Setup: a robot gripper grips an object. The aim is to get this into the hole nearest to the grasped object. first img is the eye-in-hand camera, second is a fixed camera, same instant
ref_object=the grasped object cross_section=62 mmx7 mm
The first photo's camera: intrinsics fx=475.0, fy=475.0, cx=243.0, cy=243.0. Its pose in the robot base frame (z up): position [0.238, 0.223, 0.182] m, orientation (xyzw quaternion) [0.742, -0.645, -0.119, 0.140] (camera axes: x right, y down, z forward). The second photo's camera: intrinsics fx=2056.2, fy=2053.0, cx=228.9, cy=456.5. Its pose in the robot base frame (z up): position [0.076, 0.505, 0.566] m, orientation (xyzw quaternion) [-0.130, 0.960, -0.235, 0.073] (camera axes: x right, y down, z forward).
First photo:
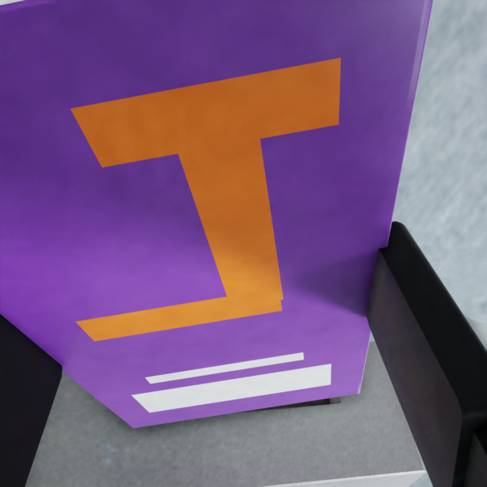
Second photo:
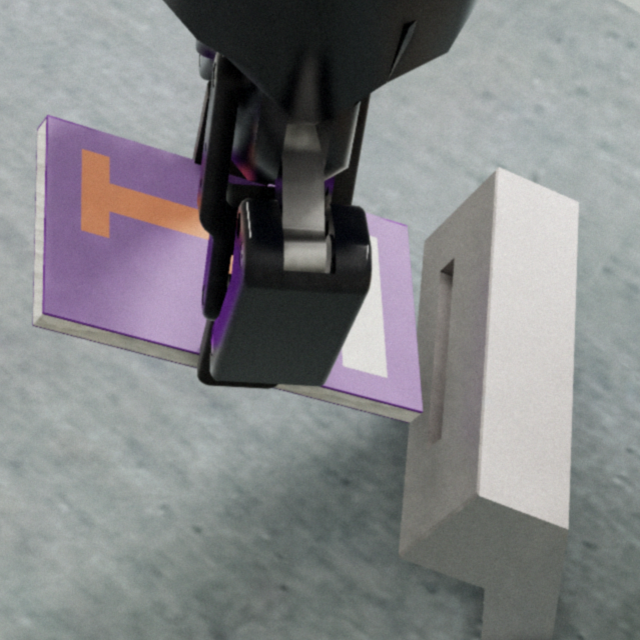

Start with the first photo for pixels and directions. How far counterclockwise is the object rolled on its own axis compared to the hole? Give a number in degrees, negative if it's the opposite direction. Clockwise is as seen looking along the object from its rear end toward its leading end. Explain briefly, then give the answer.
Across its leading end, its midline runs from (133, 415) to (356, 380)
Matched to the hole, that would run from (133, 414) to (357, 382)
So it's rolled about 1° counterclockwise
Answer: 1
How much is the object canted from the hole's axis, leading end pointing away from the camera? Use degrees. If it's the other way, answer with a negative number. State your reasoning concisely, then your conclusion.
Leading end at (243, 398)
50 mm back along its center line: (207, 316)
If it were straight, that would be at (246, 303)
The difference has a component of 11.8 px toward the camera
At about 4.61 px/mm, that's 11.8 / 4.61 = 2.6 mm
Its rear end leans asin(2.6 / 50) = 3° that way, so its leading end points away from the camera
Answer: 3
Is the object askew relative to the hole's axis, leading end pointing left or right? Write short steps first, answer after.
Leading end at (243, 398)
50 mm back along its center line: (207, 316)
If it were straight, that would be at (246, 303)
The difference has a component of 39.1 px left
At about 5.29 px/mm, that's 39.1 / 5.29 = 7.4 mm
Its rear end leans asin(7.4 / 50) = 9° that way, so its leading end points right
Answer: Right
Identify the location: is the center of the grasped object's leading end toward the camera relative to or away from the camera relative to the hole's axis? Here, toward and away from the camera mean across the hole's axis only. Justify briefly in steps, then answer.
The first photo: leading end at (243, 398), hole at (236, 399)
The second photo: leading end at (408, 322), hole at (440, 351)
Let g be the gap along the axis, d the offset away from the first photo's camera, and s the offset to the right in the first photo
s ≈ 2.1 mm
In the first photo it looks 0.3 mm out along the axis: 0.34 g + 0.94 d - 0.02 s = 0.3
In the second photo it looks 11.3 mm out along the axis: 0.92 g + 0.33 d + 0.22 s = 11.3
Solving: g = 13.4 mm, d = -4.5 mm
Answer: Toward
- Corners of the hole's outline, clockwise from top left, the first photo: (131, 396), (335, 378), (341, 403), (130, 422)
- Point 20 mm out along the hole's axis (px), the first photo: (236, 372)
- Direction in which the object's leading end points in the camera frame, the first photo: [0.14, 0.57, 0.81]
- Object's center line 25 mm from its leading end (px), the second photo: (331, 300)
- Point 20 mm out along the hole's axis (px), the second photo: (379, 327)
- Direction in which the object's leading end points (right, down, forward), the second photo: [0.88, 0.21, 0.43]
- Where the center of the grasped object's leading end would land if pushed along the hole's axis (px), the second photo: (450, 338)
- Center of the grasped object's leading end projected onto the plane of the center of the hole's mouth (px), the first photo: (243, 415)
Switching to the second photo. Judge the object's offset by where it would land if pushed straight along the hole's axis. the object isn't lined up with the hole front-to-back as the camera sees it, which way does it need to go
back, away from the camera
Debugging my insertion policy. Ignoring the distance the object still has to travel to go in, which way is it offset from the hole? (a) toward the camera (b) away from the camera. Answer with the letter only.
a
